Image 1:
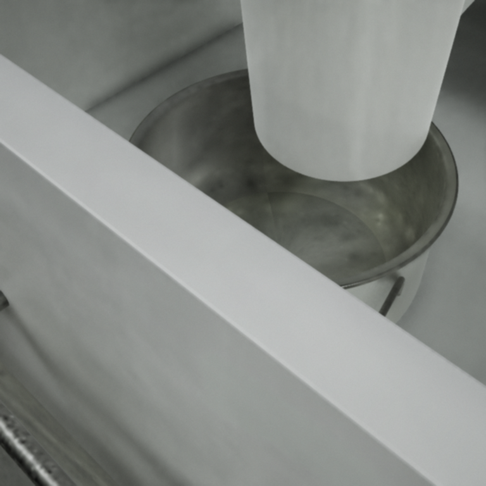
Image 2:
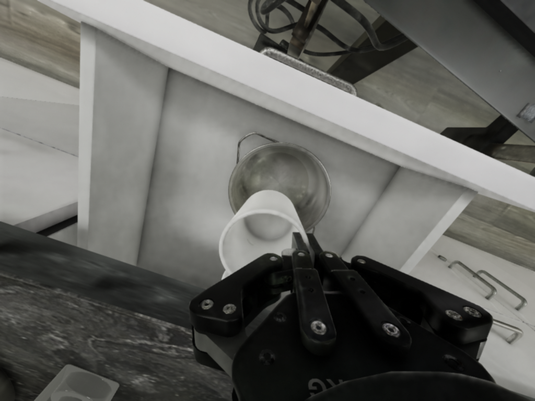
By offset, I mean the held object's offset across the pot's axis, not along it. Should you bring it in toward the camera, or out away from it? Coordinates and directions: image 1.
In toward the camera
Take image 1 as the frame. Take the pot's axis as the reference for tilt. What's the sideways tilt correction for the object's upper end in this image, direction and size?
Right, 2°
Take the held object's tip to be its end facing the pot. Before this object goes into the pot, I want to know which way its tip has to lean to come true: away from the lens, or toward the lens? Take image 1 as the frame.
Toward the lens
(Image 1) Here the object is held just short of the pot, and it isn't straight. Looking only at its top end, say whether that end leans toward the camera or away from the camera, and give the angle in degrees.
Toward the camera, 5°
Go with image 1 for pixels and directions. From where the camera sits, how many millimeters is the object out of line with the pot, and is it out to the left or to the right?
17.8 mm, to the right
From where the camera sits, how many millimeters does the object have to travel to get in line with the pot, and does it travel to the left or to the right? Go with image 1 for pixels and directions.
17.8 mm, to the left
